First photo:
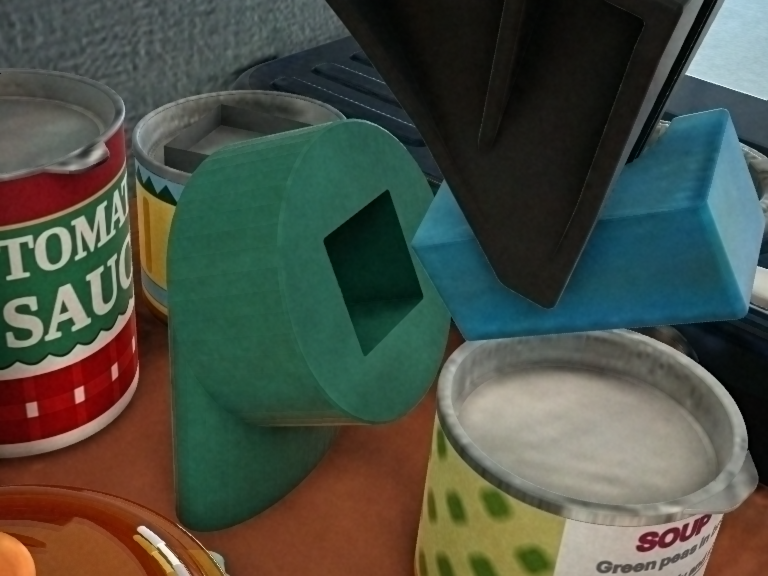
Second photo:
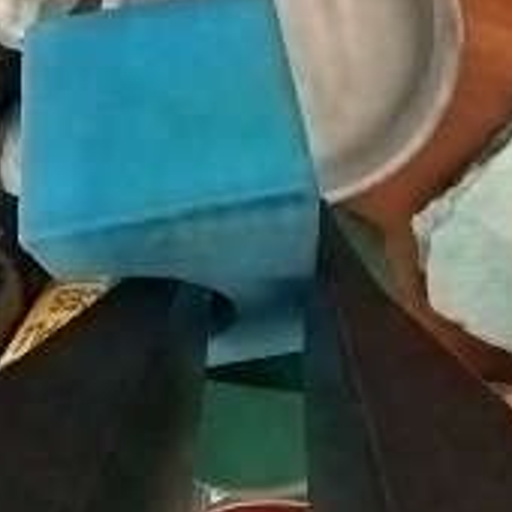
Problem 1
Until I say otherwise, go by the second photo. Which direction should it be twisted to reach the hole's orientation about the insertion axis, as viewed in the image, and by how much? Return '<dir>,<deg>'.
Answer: clockwise,17.3
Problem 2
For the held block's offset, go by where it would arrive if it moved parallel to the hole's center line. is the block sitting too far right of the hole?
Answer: no
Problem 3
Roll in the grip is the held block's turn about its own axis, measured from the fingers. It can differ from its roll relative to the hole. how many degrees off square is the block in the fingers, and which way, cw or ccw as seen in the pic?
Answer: 11.4° ccw
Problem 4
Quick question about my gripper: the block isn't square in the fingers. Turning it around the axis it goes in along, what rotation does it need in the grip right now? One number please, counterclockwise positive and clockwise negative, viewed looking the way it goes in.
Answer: -11.4°
